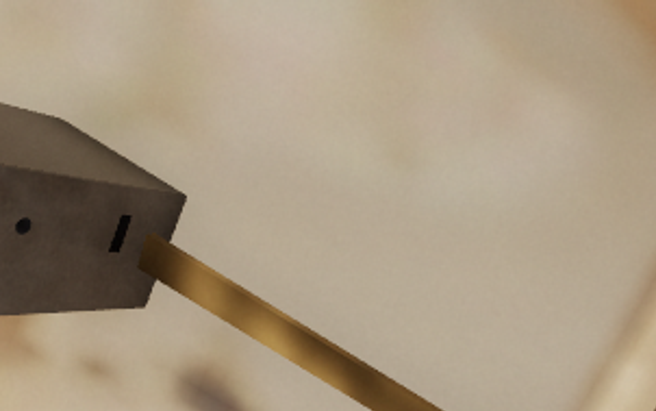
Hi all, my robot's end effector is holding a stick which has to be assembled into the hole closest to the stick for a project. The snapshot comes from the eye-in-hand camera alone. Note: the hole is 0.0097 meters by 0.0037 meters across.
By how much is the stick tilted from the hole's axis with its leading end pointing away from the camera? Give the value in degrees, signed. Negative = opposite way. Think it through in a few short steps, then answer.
Leading end at (146, 250)
50 mm back along its center line: (326, 360)
If it were straight, that would be at (327, 360)
The difference has a component of 0.7 px toward the camera
At about 1.34 px/mm, that's 0.7 / 1.34 = 0.5 mm
Its back end leans asin(0.5 / 50) = 1° that way, so its leading end points away from the camera
Answer: 1

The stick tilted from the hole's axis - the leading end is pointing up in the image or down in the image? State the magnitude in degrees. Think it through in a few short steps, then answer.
Leading end at (146, 250)
50 mm back along its center line: (326, 360)
If it were straight, that would be at (327, 360)
The difference has a component of 0.9 px down in the image
At about 4.01 px/mm, that's 0.9 / 4.01 = 0.2 mm
Its back end leans asin(0.2 / 50) = 0° that way
Answer: 0 degrees

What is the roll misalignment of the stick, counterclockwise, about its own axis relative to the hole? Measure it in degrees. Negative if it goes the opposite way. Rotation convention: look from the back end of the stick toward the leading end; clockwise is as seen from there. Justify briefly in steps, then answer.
Across its leading end, its midline runs from (141, 267) to (150, 233)
Matched to the hole, that would run from (140, 267) to (152, 233)
So it's rolled about 7° counterclockwise
Answer: 7

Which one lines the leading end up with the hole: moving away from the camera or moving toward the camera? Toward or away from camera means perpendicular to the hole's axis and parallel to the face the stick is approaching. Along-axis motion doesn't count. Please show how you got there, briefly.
Leading end at (146, 250), hole at (120, 233)
Gap along the axis ≈ 5.1 mm
Pushed straight in, it lands at (127, 239)
Its miss has a component of 8.4 px away from the camera
Scale that way ≈ 2.67 px/mm
Offset = 8.4 / 2.67 = 3.1 mm
Answer: Toward

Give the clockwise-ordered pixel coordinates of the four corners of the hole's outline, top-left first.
(121, 214), (132, 215), (119, 252), (108, 252)

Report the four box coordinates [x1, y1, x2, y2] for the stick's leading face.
[137, 233, 155, 267]

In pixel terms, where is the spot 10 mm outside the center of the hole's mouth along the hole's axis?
(158, 256)

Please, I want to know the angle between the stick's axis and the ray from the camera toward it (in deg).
60 degrees
